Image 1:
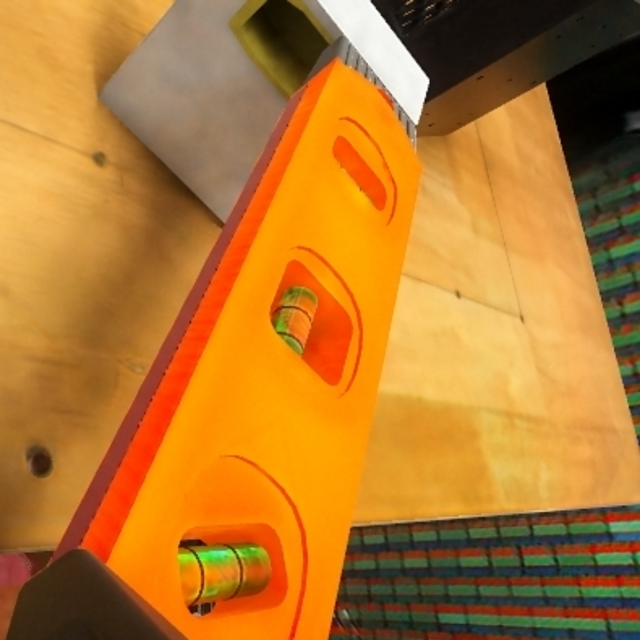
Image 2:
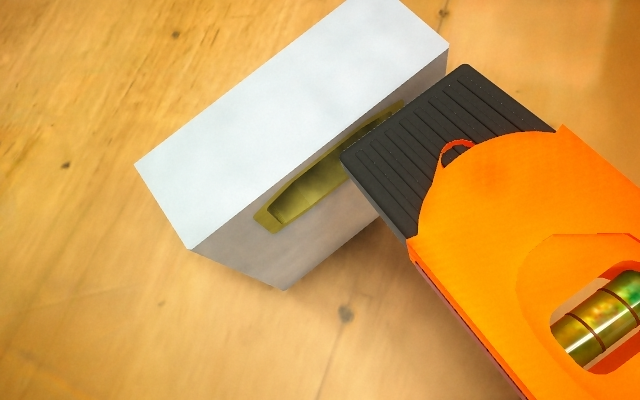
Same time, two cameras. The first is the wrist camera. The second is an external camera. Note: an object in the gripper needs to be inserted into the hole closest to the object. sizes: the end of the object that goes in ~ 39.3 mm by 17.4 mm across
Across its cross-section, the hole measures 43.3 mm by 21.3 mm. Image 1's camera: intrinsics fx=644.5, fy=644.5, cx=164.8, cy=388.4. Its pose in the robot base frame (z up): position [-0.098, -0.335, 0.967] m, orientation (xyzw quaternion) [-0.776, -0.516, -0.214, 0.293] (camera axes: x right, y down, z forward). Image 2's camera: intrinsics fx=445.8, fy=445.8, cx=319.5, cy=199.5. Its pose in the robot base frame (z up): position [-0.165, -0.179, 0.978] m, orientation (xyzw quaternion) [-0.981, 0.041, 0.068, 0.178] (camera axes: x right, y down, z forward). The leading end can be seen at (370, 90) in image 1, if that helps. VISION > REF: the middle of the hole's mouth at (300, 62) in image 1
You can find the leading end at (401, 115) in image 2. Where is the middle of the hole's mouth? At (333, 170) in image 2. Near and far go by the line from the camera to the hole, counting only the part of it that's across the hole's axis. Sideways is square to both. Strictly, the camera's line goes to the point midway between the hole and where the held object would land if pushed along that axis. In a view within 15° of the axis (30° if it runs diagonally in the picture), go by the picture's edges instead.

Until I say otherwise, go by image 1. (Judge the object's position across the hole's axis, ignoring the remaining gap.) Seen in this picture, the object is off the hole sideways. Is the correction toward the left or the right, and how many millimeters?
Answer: Toward the left, 24.7 mm
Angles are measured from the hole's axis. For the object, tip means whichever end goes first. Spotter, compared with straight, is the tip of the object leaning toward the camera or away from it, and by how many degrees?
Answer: Away from the camera, 4.5°
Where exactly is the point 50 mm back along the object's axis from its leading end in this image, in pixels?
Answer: (343, 168)
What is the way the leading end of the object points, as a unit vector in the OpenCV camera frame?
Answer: [0.35, -0.71, 0.61]
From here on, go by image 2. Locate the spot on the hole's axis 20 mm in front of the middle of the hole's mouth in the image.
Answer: (378, 222)
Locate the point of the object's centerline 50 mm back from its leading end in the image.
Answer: (554, 273)
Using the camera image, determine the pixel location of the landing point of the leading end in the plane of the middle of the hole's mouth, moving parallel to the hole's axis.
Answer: (386, 100)
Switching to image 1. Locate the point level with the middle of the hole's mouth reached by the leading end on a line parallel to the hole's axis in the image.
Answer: (373, 81)
